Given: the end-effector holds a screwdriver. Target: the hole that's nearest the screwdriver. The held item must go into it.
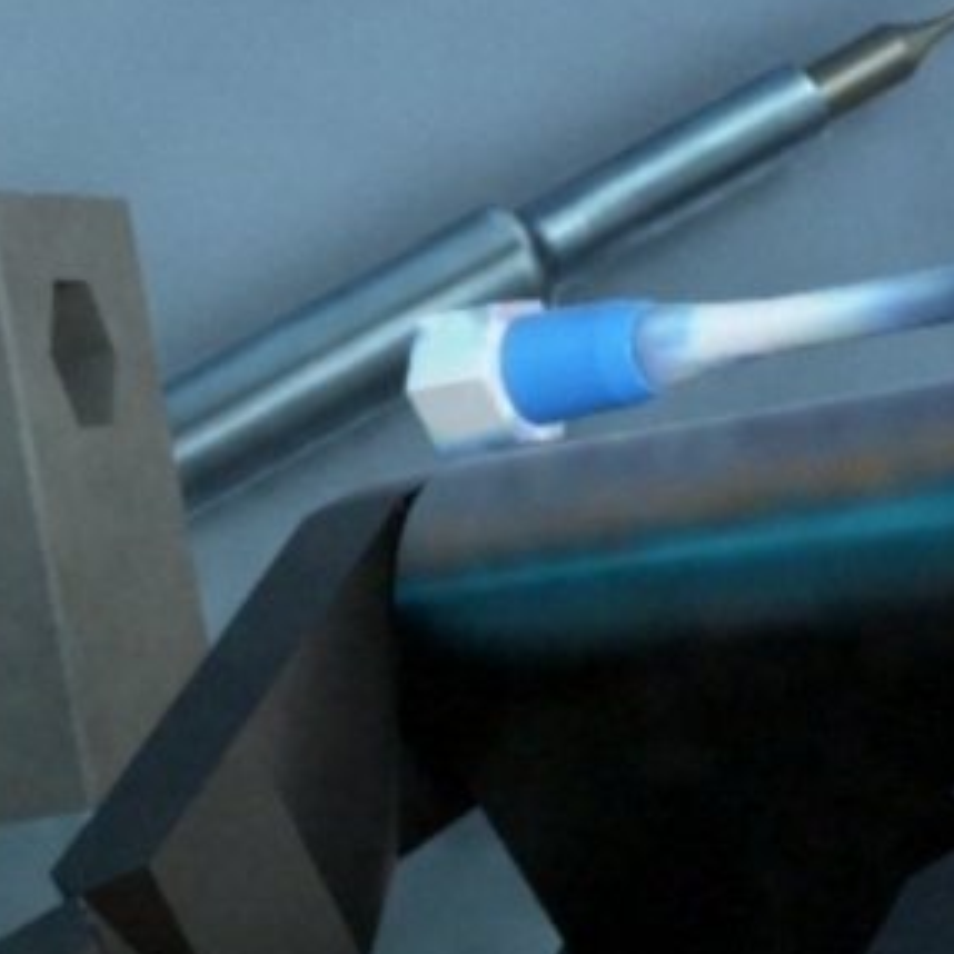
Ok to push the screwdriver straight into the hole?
No. Swing the screwdriver's rear end 18° to the far side, pivoting on its leading end. Move the screwdriver 6 mm toward the top of the picture and 2 mm to the near side. Then push it straight in.
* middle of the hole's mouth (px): (83, 353)
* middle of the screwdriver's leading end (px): (448, 385)
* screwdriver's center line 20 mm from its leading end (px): (737, 333)
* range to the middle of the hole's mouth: 21.4 cm
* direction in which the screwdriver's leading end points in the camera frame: [-0.77, 0.16, 0.62]
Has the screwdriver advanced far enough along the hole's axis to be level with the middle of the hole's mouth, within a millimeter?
no
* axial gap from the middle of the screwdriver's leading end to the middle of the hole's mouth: 22 mm
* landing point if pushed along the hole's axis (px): (113, 450)
